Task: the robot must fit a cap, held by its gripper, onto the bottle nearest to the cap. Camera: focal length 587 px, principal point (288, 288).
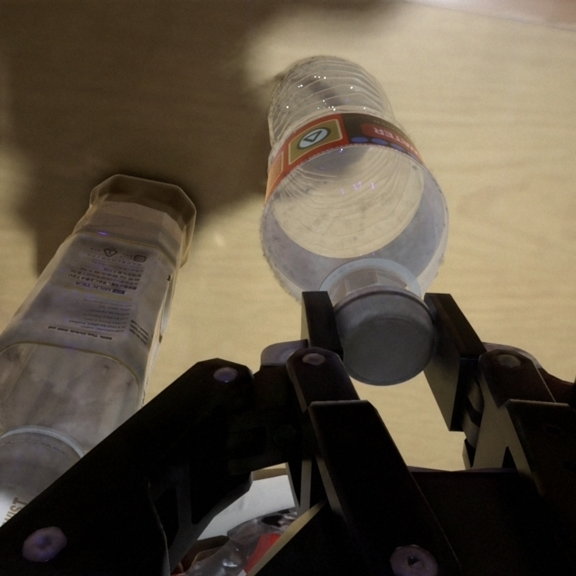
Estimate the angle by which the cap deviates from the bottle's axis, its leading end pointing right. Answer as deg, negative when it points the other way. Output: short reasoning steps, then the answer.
Leading end at (377, 327)
10 mm back along its center line: (383, 349)
If it were straight, that would be at (382, 350)
The difference has a component of 0.5 px right
At about 3.85 px/mm, that's 0.5 / 3.85 = 0.1 mm
Its rear end leans asin(0.1 / 10) = 1° that way, so its leading end points left
Answer: -1
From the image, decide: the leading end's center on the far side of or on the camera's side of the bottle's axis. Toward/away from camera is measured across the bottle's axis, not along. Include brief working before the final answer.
Leading end at (377, 327), bottle at (374, 317)
Gap along the axis ≈ 7.5 mm
Pushed straight on, it lands at (374, 311)
Its miss has a component of 6.2 px towards the camera
Scale that way ≈ 2.8 px/mm
Offset = 6.2 / 2.8 = 2.2 mm
Answer: camera's side
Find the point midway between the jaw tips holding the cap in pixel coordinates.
(372, 322)
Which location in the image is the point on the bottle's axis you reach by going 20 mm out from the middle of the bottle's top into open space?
(384, 362)
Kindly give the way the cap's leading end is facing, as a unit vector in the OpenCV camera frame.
[-0.01, -0.52, 0.85]
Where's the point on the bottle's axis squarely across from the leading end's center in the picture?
(378, 333)
